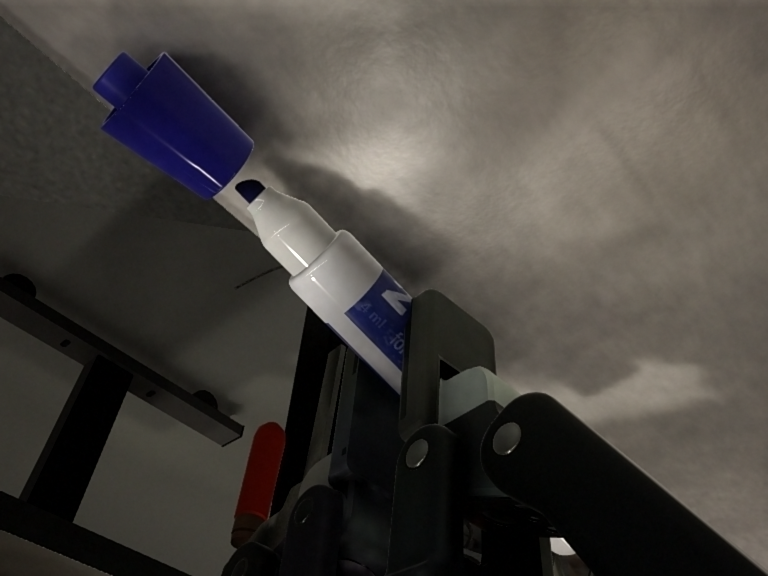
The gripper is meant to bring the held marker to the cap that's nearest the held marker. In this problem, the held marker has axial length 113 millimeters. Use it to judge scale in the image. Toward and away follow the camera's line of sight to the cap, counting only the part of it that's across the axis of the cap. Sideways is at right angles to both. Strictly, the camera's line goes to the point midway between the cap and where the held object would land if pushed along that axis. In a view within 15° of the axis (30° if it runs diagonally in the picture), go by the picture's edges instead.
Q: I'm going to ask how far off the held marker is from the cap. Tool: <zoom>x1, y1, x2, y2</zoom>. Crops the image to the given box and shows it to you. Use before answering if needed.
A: <zoom>140, 120, 350, 330</zoom>
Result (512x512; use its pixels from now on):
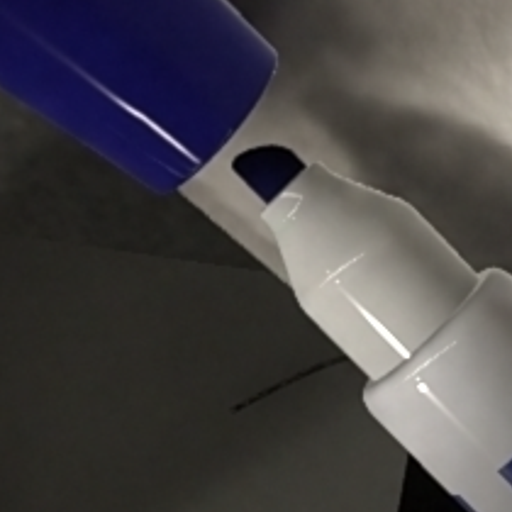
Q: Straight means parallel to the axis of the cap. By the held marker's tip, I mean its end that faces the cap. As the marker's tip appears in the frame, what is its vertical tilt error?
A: Tip tilted up
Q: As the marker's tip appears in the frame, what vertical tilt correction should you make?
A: Tip tilted down
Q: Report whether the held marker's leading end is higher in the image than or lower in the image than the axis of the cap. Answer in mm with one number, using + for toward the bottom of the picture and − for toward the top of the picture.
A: 0.6
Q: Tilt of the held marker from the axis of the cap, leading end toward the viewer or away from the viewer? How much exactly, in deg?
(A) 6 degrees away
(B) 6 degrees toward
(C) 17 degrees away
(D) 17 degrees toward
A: C
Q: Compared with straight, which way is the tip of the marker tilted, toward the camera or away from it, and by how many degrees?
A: Away from the camera, 17°
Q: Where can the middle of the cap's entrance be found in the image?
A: (216, 122)
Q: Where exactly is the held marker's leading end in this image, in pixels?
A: (241, 151)
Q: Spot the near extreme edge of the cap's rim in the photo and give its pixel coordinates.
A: (231, 134)
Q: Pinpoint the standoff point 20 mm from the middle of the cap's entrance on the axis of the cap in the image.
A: (392, 267)
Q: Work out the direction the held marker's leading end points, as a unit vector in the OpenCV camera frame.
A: [-0.68, -0.71, -0.21]
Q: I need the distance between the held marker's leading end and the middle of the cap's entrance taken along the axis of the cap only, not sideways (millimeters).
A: 3.2
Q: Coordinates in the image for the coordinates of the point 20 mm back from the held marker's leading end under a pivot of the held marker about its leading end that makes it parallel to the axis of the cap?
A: (413, 293)
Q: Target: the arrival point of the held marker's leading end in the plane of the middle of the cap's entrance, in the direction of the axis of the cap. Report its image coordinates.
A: (211, 127)
